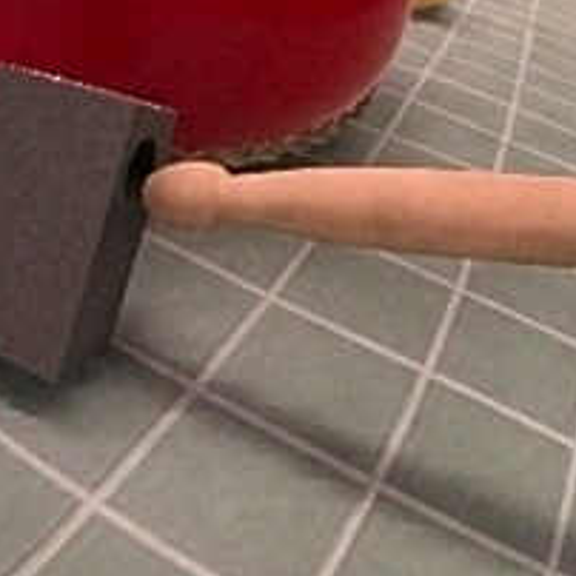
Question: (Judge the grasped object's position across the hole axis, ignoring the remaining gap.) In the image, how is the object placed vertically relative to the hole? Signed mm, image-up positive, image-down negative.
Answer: -4 mm

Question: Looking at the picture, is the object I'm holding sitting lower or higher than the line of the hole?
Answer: lower

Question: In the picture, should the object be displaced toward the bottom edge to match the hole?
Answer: No

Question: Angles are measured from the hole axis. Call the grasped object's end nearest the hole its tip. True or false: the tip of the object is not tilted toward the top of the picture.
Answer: True

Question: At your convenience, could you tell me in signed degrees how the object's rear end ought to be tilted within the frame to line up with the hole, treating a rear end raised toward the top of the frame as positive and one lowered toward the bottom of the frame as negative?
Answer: -14°

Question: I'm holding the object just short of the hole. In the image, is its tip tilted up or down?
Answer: Down

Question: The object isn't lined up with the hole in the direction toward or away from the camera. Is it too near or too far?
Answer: Too far

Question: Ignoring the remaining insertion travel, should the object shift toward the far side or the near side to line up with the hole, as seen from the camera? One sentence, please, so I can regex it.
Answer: It should shift toward the near side.

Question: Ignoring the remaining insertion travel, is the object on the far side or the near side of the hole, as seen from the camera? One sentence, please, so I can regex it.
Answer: It is on the far side.

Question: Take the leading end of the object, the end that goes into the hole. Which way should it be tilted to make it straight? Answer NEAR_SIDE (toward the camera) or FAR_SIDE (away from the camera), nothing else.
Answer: NEAR_SIDE
